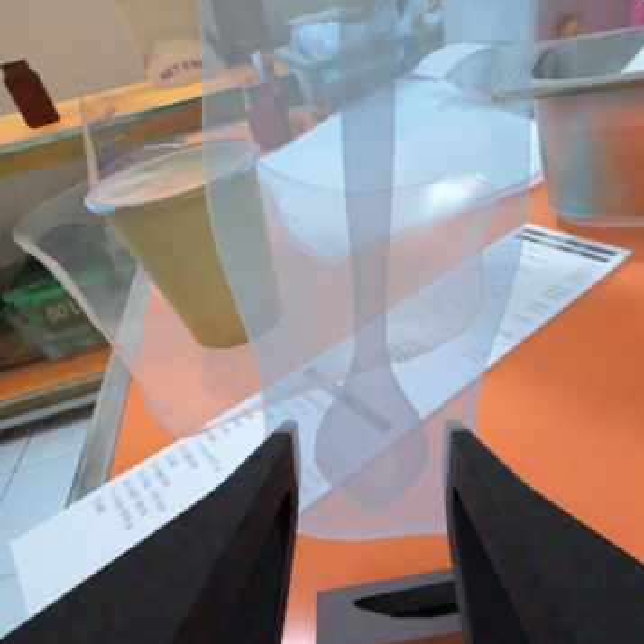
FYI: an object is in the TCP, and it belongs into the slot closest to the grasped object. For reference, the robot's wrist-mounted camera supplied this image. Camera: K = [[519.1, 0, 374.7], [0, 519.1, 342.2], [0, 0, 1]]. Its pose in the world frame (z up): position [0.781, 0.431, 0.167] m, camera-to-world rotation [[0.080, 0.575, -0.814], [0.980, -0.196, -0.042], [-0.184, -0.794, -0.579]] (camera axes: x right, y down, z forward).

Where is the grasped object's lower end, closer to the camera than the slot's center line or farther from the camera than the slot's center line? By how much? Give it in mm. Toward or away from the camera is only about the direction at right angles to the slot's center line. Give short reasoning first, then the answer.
Lower end at (372, 531), slot at (445, 598)
Gap along the axis ≈ 30.1 mm
Pushed straight in, it lands at (392, 595)
Its miss has a component of 16.8 px farther from the camera
Scale that way ≈ 3.61 px/mm
Offset = 16.8 / 3.61 = 4.7 mm
Answer: farther, 4.7 mm
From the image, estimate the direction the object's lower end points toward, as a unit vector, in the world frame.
[0.02, -0.18, -0.98]
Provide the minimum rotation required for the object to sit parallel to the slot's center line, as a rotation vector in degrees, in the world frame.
[10, 1, 0]
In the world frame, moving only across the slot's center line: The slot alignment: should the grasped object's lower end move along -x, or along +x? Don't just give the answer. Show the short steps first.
Move right ≈ 13.6 mm, along [-0.11, 0.99, 0.00]
Move farther from the camera ≈ -4.6 mm, along [-0.99, -0.11, 0.00]
x: 13.6 × -0.11 + -4.6 × -0.99 = 3.1 mm
Answer: +x
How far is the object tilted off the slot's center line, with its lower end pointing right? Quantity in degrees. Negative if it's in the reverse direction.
-11
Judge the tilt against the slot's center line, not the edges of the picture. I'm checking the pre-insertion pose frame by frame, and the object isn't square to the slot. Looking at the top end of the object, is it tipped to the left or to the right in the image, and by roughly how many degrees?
To the right, about 11°
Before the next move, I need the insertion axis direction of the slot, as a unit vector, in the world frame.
[0.00, 0.00, -1.00]
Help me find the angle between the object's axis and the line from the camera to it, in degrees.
36°
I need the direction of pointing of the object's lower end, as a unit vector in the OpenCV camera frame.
[0.00, 0.83, 0.56]
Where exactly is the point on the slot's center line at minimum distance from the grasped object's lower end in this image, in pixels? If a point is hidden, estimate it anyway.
(431, 533)
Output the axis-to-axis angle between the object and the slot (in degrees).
11°
